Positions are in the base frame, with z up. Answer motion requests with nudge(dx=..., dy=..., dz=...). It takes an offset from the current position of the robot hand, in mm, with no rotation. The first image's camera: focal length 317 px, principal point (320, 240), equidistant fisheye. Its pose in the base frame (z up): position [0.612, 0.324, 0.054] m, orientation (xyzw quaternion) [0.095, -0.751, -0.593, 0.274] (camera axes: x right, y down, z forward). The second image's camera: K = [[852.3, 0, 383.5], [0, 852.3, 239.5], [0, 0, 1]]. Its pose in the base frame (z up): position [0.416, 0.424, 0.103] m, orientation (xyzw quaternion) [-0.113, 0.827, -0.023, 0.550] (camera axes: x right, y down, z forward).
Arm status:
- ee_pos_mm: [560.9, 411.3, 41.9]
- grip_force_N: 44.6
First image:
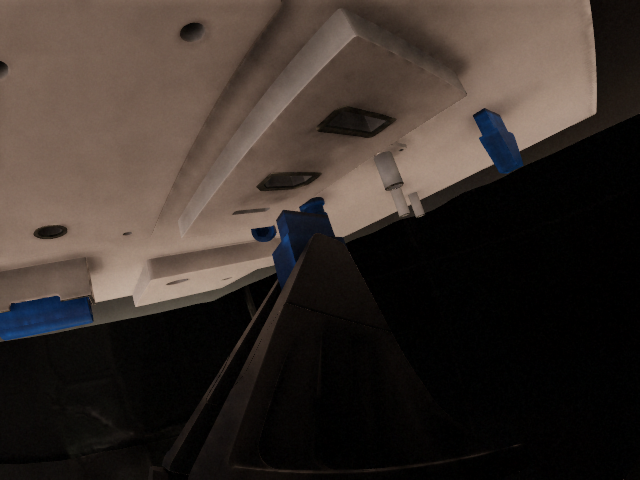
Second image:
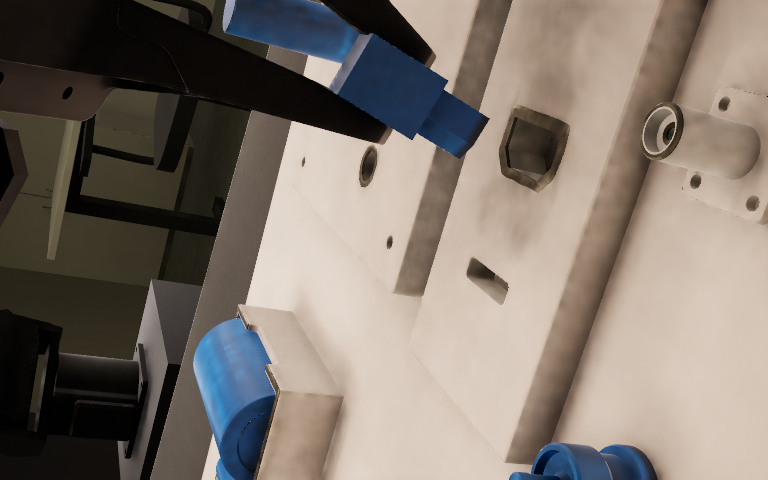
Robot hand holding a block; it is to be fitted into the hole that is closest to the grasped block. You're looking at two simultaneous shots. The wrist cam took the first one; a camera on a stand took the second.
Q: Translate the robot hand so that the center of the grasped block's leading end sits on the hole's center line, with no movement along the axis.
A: nudge(dx=0.4, dy=-0.2, dz=0.0)
